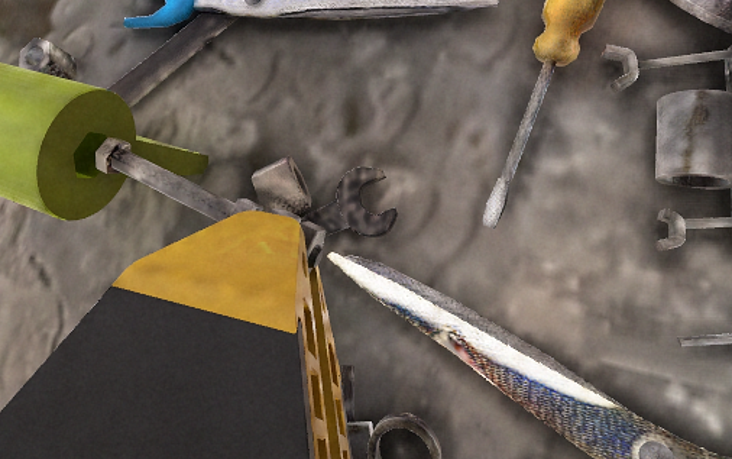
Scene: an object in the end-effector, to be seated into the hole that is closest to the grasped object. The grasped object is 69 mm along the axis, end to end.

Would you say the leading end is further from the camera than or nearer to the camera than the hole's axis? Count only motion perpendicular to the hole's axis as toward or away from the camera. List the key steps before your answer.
Leading end at [108, 153], hole at [91, 155]
Gap along the axis ≈ 8.0 mm
Pushed straight in, it lands at [87, 147]
Its miss has a component of 6.8 px nearer to the camera
Scale that way ≈ 2.31 px/mm
Offset = 6.8 / 2.31 = 2.9 mm
Final answer: Nearer

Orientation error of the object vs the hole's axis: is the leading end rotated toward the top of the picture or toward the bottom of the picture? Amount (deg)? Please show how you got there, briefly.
Leading end at [108, 153]
50 mm back along its center line: [253, 225]
If it were straight, that would be at [261, 200]
The difference has a component of 26.3 px toward the bottom of the picture
At about 3.99 px/mm, that's 26.3 / 3.99 = 6.6 mm
Its back end leans asin(6.6 / 50) = 8° that way, so its leading end points toward the top of the picture
Final answer: Up, 8 degrees
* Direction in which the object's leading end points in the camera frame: [-0.86, -0.35, 0.38]
